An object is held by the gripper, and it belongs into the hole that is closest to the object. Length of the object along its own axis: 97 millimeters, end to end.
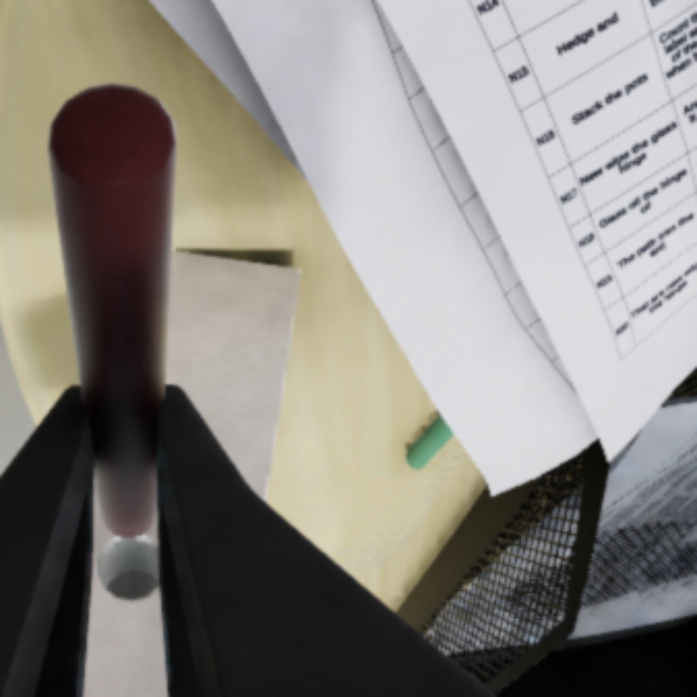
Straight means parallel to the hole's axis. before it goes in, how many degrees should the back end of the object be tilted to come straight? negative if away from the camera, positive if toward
-9°
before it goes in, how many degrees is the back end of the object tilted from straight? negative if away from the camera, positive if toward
+9°
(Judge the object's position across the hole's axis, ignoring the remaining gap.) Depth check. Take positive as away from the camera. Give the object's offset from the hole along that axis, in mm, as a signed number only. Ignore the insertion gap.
+4.3
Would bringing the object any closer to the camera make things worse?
No
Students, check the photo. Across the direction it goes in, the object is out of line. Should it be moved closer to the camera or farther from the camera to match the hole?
Closer
